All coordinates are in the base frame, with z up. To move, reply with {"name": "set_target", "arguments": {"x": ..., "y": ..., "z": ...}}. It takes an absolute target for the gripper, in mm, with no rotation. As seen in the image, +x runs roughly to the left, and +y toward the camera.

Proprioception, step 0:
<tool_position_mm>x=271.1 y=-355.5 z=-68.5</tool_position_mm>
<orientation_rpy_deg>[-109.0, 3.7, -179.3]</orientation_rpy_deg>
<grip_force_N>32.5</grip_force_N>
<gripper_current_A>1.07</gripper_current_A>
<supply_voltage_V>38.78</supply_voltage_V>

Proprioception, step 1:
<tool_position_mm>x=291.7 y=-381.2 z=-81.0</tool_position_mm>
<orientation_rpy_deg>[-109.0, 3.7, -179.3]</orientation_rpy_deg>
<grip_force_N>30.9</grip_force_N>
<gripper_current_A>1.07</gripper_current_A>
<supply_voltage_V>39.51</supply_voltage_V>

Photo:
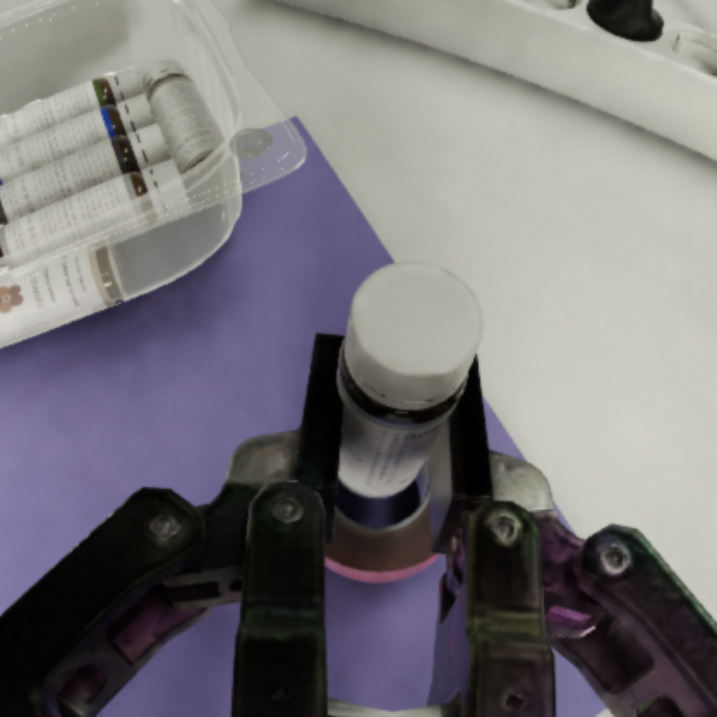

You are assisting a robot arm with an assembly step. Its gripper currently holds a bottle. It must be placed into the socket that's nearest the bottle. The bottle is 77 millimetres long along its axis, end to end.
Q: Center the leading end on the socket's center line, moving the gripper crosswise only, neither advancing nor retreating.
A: {"name": "set_target", "arguments": {"x": 290.2, "y": -376.4, "z": -81.0}}
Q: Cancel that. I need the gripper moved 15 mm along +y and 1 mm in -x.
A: {"name": "set_target", "arguments": {"x": 290.7, "y": -366.2, "z": -81.0}}
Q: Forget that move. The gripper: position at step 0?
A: x=271.1 y=-355.5 z=-68.5
